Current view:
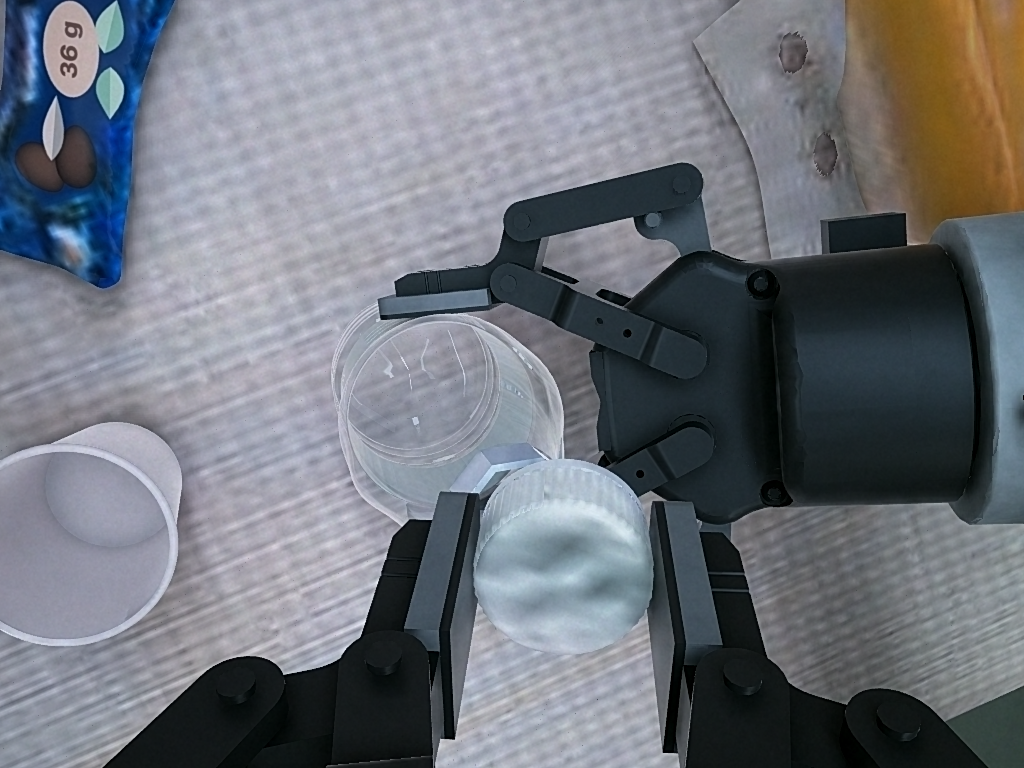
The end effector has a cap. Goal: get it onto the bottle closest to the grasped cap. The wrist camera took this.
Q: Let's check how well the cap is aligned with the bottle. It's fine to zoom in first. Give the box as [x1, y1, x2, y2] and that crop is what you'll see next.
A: [400, 300, 720, 620]
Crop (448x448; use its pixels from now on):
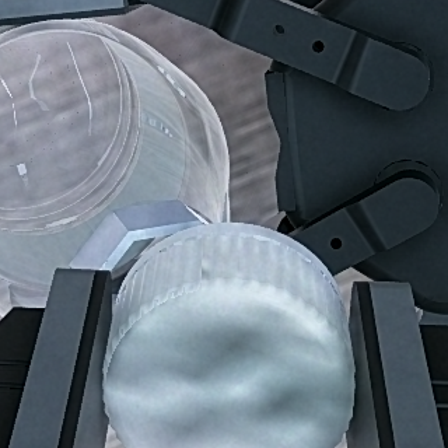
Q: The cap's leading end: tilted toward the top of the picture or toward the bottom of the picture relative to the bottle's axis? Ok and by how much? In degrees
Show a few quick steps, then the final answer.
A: Leading end at [229, 325]
10 mm back along its center line: [228, 367]
If it were straight, that would be at [251, 350]
The difference has a component of 16.4 px toward the bottom of the picture
At about 7.52 px/mm, that's 16.4 / 7.52 = 2.2 mm
Its rear end leans asin(2.2 / 10) = 13° that way, so its leading end points toward the top of the picture
Final answer: Up, 13°
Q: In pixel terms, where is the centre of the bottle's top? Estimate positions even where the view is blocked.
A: [174, 310]
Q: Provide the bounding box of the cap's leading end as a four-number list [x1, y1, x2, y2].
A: [113, 221, 346, 423]
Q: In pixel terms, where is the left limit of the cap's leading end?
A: [113, 316]
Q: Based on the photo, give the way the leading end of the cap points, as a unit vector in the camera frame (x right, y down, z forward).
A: [0.07, -0.37, 0.93]
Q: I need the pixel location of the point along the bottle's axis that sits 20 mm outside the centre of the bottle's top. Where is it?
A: [211, 359]
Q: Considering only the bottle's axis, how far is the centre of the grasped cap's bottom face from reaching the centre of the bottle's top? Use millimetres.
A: 7.8 mm
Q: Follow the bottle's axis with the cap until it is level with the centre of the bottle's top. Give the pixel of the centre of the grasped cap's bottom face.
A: [214, 308]
